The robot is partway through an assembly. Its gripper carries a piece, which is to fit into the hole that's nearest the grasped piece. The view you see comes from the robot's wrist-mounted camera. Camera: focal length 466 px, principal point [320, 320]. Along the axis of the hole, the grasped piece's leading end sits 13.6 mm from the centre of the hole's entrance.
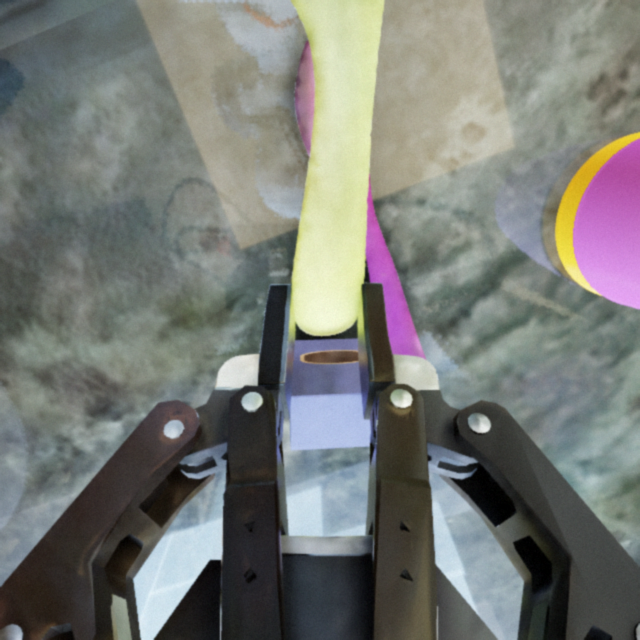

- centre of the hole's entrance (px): [335, 356]
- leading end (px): [325, 334]
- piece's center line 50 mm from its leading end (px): [330, 225]
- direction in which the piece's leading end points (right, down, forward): [-0.02, 0.61, 0.79]
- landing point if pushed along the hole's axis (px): [323, 357]

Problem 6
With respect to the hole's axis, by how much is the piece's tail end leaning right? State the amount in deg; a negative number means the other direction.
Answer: -0.9

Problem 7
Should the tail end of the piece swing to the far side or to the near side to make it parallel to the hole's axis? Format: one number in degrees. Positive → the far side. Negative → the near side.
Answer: 5.5

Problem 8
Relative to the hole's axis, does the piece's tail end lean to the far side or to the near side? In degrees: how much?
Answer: near side, 5.5 degrees

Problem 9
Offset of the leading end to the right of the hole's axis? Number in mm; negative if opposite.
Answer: -4.7

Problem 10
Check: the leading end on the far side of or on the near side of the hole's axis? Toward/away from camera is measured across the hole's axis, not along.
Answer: near side

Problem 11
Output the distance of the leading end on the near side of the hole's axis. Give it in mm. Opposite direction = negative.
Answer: 1.1
